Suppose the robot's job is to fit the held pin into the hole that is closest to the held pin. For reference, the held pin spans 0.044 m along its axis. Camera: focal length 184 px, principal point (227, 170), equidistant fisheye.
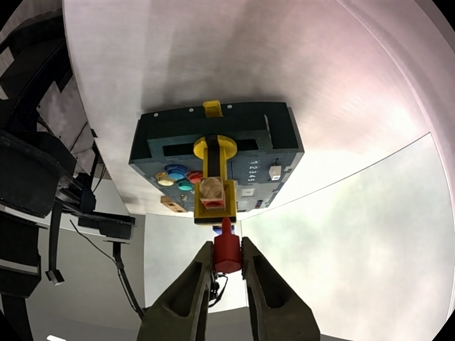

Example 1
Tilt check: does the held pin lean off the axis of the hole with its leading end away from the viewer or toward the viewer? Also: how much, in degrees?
36° away

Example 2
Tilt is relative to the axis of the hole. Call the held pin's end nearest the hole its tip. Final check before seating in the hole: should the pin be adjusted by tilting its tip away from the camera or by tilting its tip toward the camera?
It should be adjusted by tilting its tip 36° toward the camera.

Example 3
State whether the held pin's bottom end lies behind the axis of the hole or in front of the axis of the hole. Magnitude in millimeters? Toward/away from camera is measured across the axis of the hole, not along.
Can't tell exactly from this view: somewhere between 4 mm in front and 10 mm behind. I'd look again from closer, or from another side.
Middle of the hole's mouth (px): (213, 204)
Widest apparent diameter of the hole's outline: 15 px
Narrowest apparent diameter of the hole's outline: 4 px
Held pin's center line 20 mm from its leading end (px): (226, 237)
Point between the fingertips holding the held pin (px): (227, 244)
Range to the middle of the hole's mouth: 14.2 cm
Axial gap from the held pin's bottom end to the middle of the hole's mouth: 11 mm
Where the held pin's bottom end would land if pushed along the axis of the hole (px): (225, 204)
